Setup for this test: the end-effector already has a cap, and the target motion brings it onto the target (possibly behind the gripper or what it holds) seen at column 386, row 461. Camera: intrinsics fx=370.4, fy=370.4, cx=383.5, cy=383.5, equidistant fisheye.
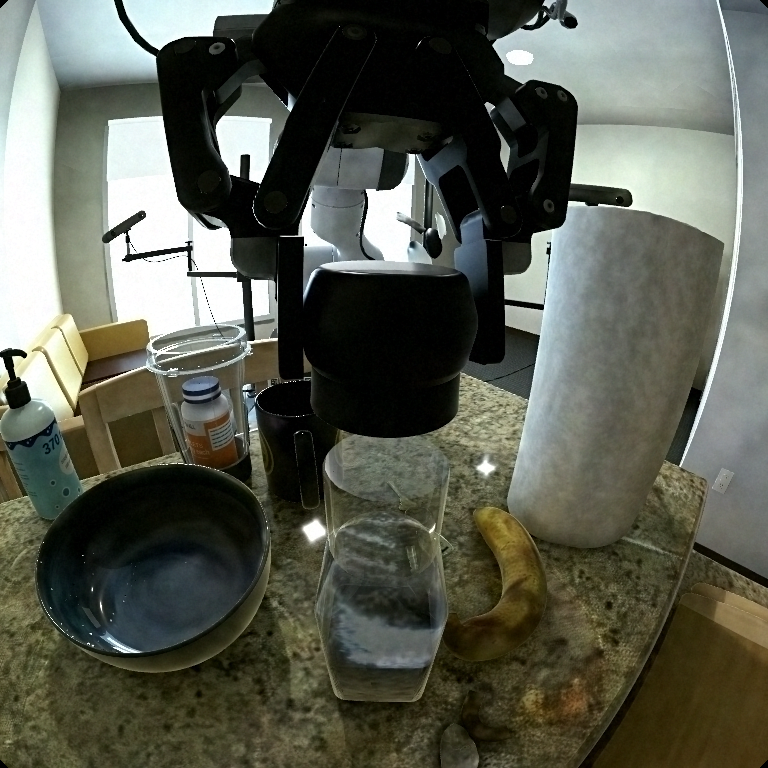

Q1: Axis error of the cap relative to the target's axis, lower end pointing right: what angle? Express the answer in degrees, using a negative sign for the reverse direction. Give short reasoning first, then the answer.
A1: Lower end at (384, 399)
30 mm back along its center line: (388, 307)
If it were straight, that would be at (387, 307)
The difference has a component of 1.4 px right
At about 3.39 px/mm, that's 1.4 / 3.39 = 0.4 mm
Its upper end leans asin(0.4 / 30) = 1° that way, so its lower end points left
Answer: -1

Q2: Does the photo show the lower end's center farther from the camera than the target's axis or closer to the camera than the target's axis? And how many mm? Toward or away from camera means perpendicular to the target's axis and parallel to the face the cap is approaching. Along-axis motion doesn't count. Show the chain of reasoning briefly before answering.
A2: Lower end at (384, 399), target at (386, 461)
Gap along the axis ≈ 22.3 mm
Pushed straight on, it lands at (383, 456)
Its miss has a component of 4.6 px farther from the camera
Scale that way ≈ 1.63 px/mm
Offset = 4.6 / 1.63 = 2.8 mm
Answer: 2.8 mm farther

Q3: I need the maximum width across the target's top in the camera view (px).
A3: 123

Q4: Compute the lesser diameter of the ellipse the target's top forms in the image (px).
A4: 71

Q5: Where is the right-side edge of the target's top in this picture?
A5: (447, 462)
